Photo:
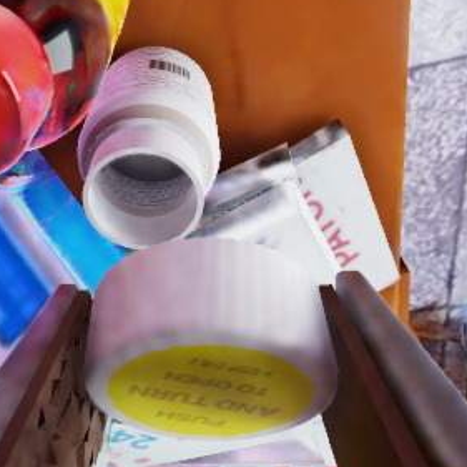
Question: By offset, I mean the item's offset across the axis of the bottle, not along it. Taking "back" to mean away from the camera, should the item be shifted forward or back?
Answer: back
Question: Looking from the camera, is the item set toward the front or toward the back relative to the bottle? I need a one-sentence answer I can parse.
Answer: It is set toward the front.
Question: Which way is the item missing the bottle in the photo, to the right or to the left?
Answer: It's missing it to the right.
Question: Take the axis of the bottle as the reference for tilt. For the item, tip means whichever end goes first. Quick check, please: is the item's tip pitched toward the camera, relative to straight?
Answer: Yes
